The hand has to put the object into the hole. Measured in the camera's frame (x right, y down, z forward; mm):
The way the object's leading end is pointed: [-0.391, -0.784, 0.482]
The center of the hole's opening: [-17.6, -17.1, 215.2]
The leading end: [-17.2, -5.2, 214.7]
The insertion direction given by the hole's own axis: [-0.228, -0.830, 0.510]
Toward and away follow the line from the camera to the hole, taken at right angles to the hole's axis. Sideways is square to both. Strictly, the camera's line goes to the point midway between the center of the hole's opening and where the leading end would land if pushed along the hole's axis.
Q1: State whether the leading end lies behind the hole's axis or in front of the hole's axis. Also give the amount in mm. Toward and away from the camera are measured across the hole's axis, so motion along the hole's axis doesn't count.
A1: behind, 5.7 mm
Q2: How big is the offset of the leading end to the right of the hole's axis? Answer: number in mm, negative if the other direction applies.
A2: -2.3
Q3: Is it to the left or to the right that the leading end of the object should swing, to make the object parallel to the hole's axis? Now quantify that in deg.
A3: right, 10°
